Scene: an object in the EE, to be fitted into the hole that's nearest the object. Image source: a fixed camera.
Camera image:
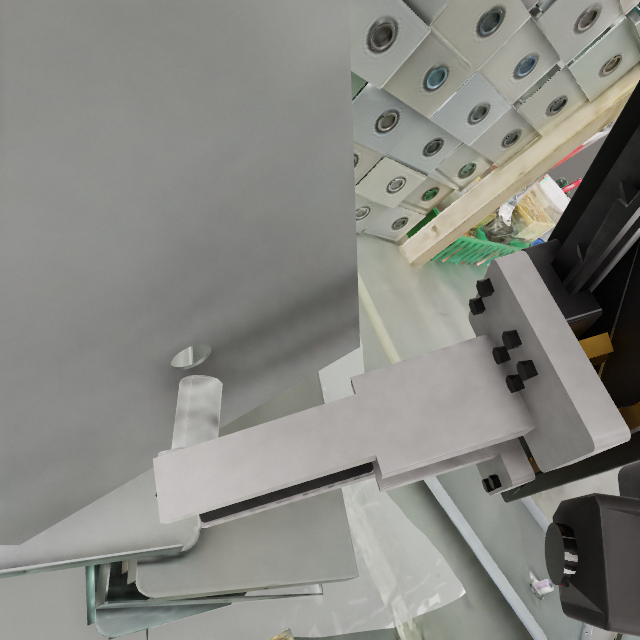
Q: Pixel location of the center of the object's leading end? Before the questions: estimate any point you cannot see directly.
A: (201, 381)
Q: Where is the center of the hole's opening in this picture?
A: (191, 357)
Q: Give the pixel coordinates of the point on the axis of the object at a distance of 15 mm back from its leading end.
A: (195, 438)
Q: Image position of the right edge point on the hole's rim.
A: (210, 347)
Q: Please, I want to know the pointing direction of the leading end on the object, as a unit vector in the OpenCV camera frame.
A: [-0.01, -0.90, 0.44]
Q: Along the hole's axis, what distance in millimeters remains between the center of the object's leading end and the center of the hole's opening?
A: 8.0 mm
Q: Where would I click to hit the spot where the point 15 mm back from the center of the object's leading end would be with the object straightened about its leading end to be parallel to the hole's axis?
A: (225, 430)
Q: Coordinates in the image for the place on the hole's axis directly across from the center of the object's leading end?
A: (202, 381)
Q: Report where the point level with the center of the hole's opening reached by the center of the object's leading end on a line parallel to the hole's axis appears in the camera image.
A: (189, 357)
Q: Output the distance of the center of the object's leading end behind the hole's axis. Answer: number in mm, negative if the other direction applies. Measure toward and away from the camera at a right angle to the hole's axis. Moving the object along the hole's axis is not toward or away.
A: -0.2
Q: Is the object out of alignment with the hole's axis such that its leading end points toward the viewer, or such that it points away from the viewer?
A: toward
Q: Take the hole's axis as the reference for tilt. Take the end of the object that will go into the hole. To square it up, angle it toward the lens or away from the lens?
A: Away from the lens
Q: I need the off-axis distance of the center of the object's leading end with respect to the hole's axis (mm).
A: 0.4 mm
